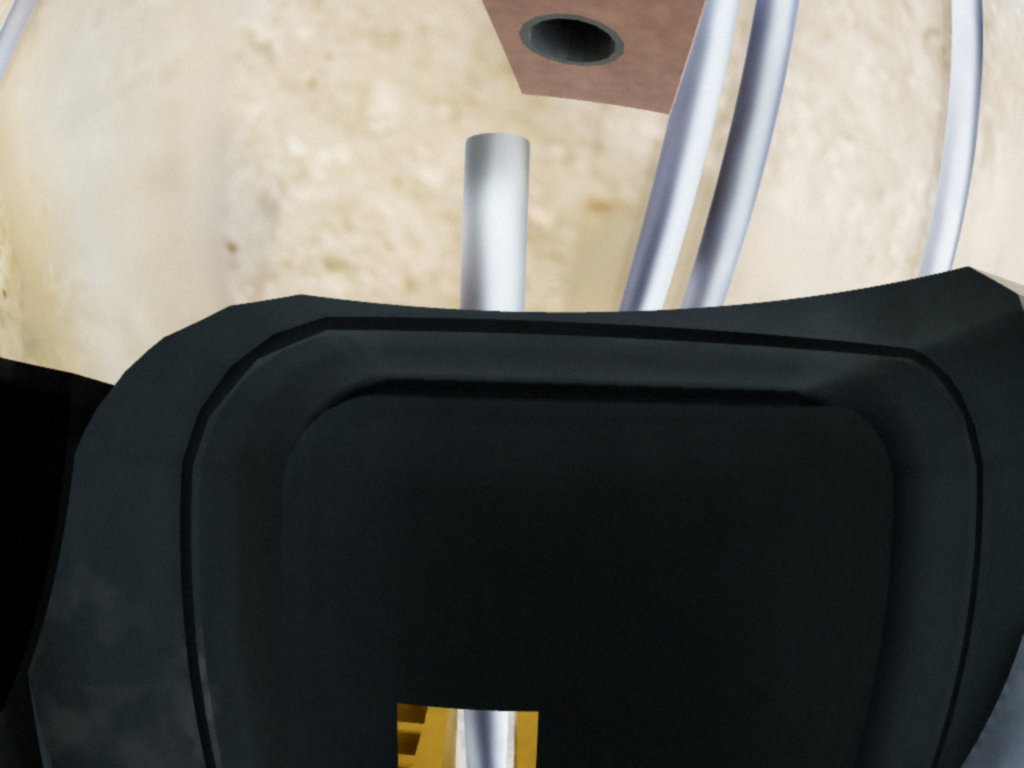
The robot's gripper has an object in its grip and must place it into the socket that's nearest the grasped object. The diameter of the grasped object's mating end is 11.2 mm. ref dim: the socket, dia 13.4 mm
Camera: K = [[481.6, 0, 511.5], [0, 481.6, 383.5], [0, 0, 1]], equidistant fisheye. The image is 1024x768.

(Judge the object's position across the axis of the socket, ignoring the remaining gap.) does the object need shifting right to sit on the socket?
yes
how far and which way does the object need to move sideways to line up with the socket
9 mm right
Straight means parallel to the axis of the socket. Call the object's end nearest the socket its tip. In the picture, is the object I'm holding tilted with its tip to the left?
Yes
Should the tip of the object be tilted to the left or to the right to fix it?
The tip should be tilted to the right.
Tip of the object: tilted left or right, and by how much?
Left by 8°
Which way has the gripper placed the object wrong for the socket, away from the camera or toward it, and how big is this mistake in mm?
Away from the camera, 15 mm.
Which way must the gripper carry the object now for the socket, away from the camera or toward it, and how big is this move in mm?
Toward the camera, 15 mm.
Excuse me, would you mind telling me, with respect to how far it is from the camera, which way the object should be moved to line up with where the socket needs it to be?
Nearer the camera
